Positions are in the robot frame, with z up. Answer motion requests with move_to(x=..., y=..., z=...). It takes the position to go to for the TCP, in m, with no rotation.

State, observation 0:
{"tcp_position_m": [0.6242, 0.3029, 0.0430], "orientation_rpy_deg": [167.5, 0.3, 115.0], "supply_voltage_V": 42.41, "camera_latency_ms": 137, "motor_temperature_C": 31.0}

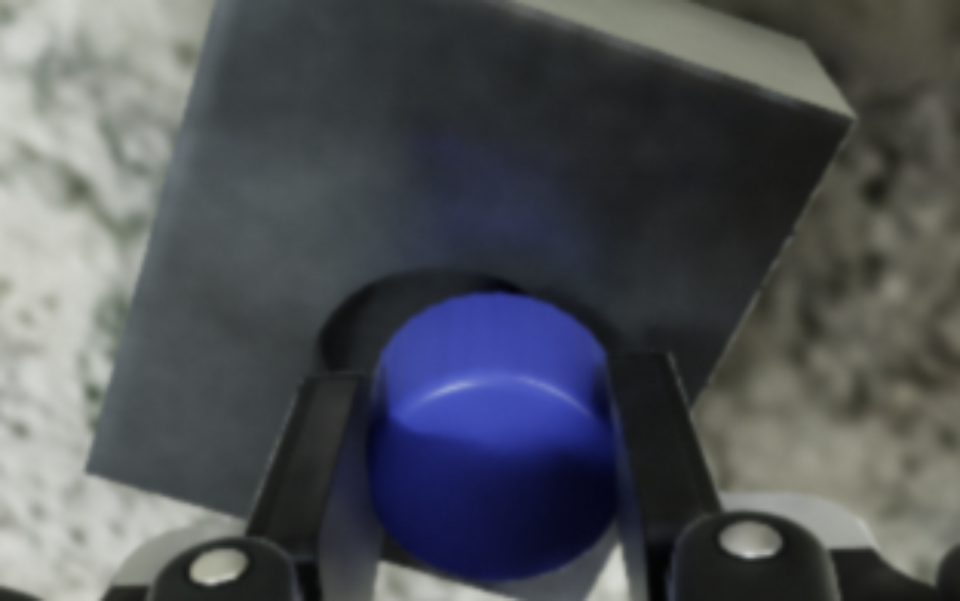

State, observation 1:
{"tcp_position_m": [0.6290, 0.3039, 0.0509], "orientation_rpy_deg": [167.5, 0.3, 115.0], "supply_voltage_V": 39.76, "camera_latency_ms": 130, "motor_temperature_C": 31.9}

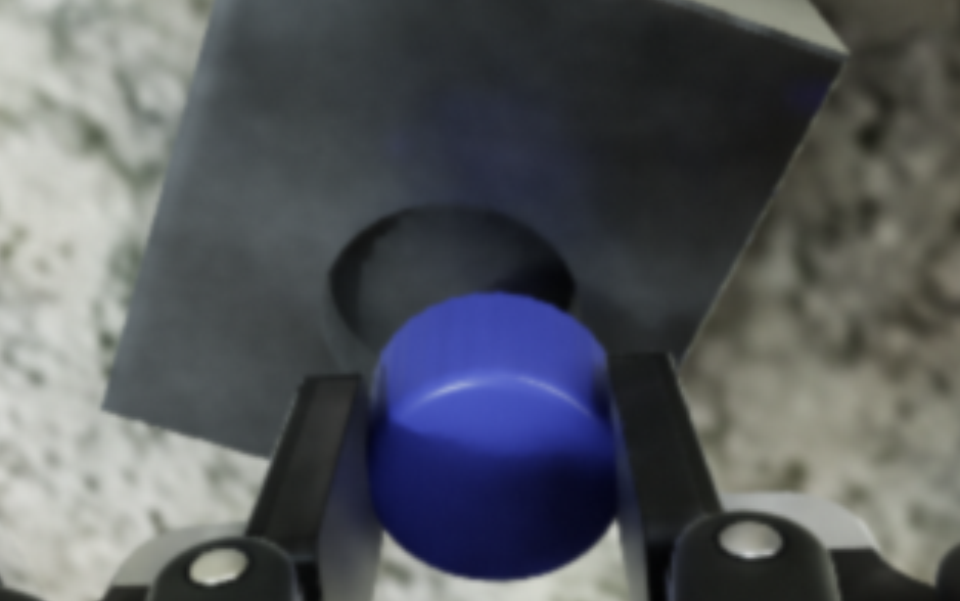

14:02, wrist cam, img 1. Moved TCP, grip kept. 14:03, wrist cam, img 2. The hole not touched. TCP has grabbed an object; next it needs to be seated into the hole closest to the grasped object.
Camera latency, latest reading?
130 ms
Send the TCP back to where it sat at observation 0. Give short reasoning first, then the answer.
Now at [0.6290, 0.3039, 0.0509]
Move by [-0.0048, -0.0010, -0.0079]
x: 0.6290 - 0.0048 = 0.6242
y: 0.3039 - 0.0010 = 0.3029
z: 0.0509 - 0.0079 = 0.0430
Answer: move_to(x=0.6242, y=0.3029, z=0.0430)
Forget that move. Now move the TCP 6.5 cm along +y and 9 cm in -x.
move_to(x=0.5390, y=0.3689, z=0.0509)
